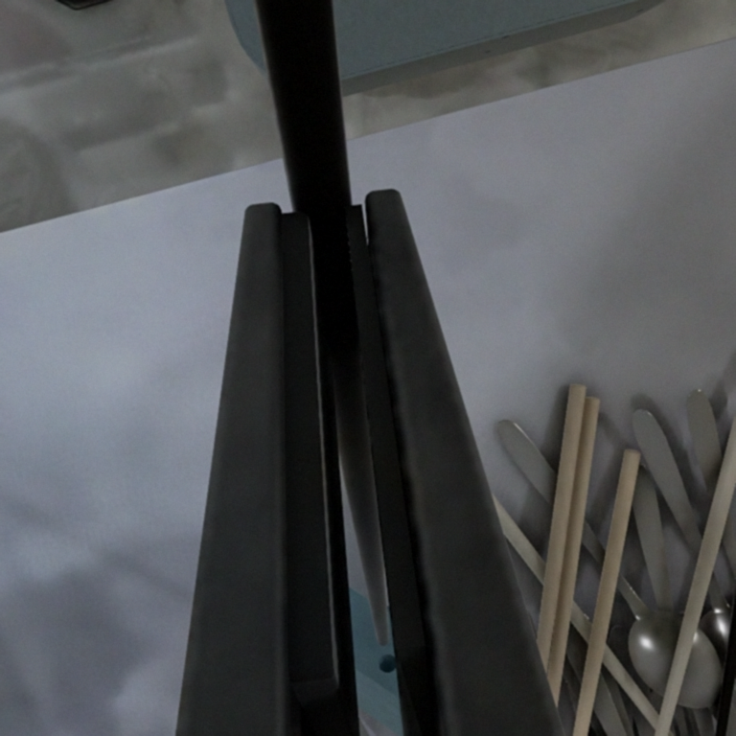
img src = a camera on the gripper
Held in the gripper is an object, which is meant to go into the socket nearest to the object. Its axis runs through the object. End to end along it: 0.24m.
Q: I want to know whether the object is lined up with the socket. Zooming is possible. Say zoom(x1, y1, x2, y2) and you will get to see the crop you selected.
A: zoom(330, 590, 430, 690)
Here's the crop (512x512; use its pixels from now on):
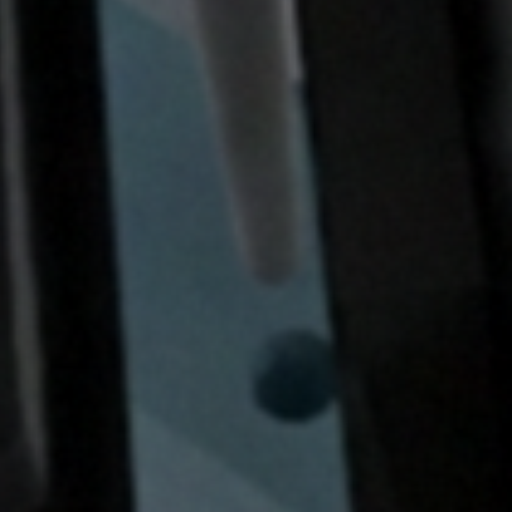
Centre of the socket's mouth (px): [294, 375]
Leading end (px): [273, 256]
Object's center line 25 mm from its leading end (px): [260, 163]
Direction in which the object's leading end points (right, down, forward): [0.05, 0.57, 0.82]
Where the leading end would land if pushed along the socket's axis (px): [288, 377]
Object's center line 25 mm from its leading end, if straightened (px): [250, 78]
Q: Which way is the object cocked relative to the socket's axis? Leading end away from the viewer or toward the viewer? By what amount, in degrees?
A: 13° away
